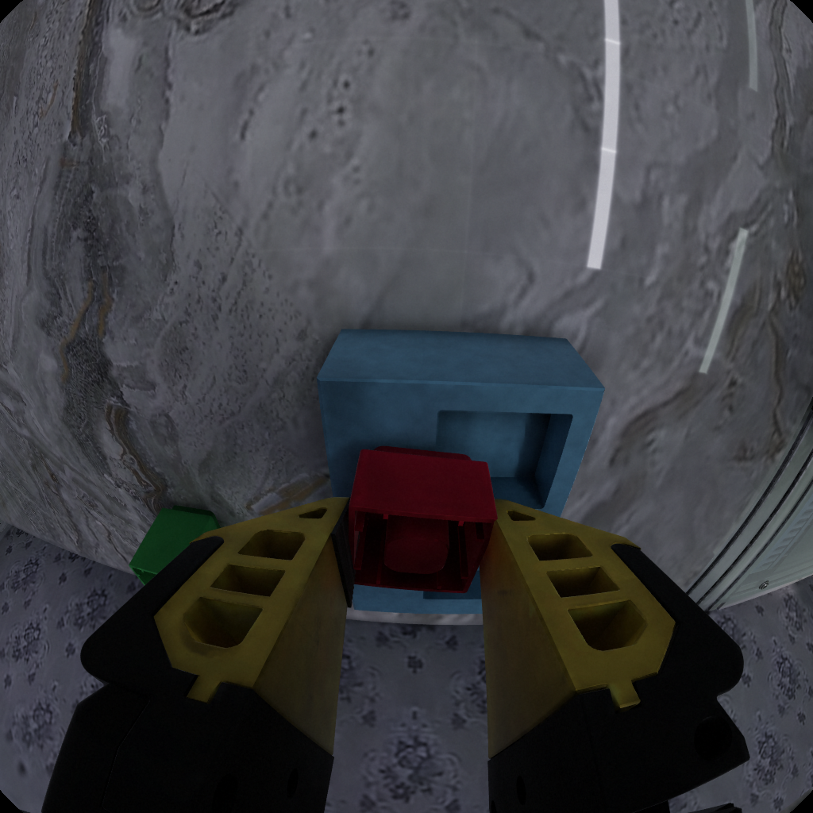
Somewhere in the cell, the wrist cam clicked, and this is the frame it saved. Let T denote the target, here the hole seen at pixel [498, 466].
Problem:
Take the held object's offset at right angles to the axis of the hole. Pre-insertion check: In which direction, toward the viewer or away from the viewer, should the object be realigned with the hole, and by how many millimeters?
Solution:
Toward the viewer, 3 mm
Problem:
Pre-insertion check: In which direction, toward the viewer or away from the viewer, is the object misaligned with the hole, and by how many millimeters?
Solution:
Away from the viewer, 3 mm
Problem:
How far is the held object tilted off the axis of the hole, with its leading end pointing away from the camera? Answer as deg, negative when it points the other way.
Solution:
0
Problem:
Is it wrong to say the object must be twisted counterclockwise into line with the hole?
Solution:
No
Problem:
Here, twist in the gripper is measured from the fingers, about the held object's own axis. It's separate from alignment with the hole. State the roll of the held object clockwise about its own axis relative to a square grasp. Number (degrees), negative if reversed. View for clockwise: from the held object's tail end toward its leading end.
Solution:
6
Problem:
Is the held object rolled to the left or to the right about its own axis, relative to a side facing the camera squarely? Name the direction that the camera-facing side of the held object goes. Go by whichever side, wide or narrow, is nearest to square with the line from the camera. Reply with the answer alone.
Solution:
Right
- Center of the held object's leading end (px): (417, 485)
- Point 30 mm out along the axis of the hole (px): (516, 555)
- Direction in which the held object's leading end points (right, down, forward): [0.04, -0.54, 0.84]
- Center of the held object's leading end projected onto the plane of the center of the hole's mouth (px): (417, 482)
